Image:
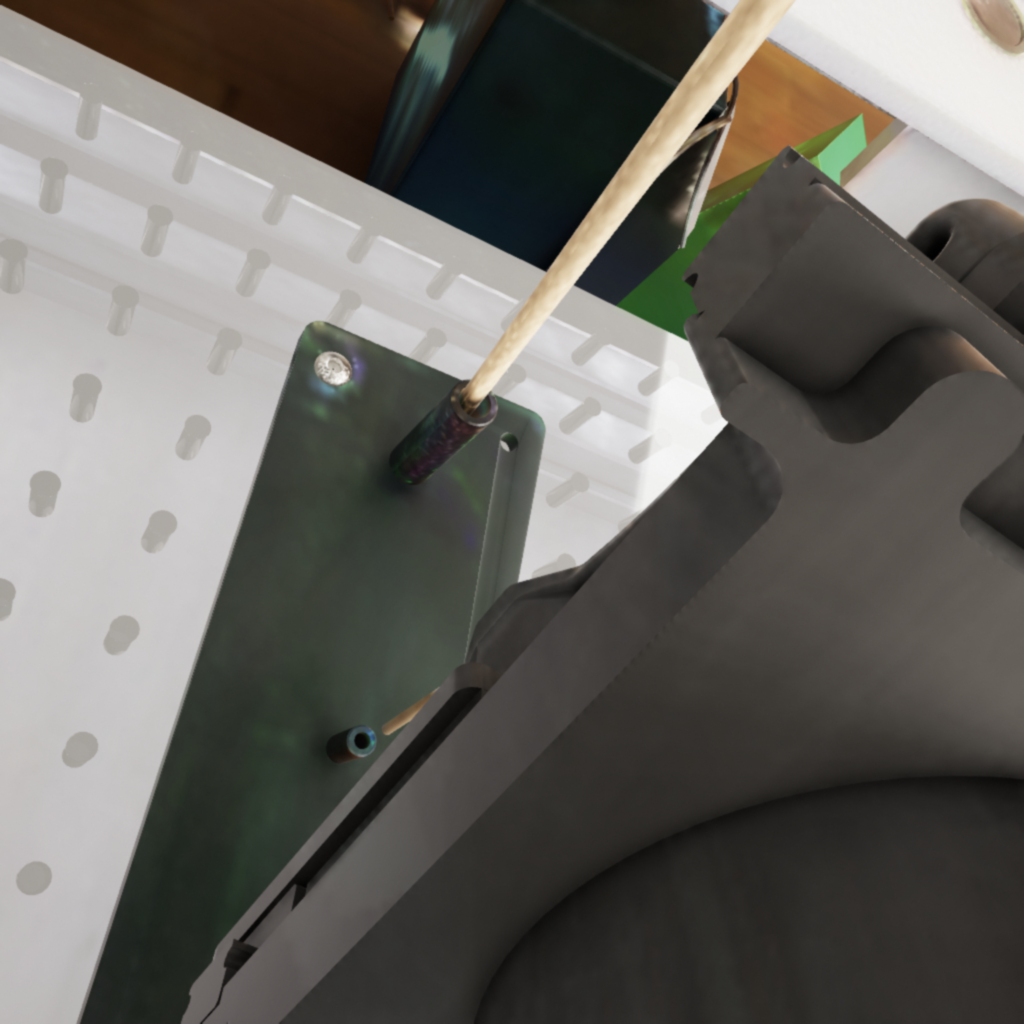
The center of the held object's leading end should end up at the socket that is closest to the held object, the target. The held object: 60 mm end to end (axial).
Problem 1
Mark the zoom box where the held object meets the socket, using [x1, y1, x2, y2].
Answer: [330, 680, 440, 790]
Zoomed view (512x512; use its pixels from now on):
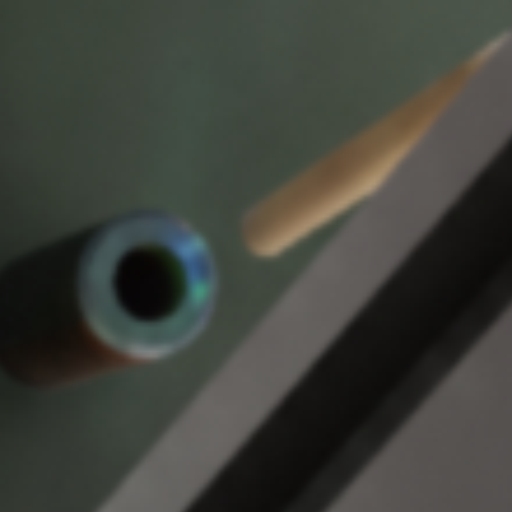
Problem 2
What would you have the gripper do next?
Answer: Tilt the held object's tail end 7 degrees toward the bottom of the picture and 9 degrees toward the viewer, pivoting on its leading end. Move the held object 5 mm toward the viewer. Then push it straight in.
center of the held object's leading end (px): (261, 232)
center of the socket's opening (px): (150, 282)
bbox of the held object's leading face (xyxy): [237, 206, 284, 257]
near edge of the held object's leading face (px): (239, 239)
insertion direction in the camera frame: [-0.45, 0.31, 0.84]
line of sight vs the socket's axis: 20 degrees
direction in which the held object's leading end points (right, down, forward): [-0.53, 0.45, 0.71]
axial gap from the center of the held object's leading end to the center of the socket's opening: 3 mm
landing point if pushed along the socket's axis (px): (241, 239)
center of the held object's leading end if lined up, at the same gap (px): (169, 275)
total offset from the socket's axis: 5 mm
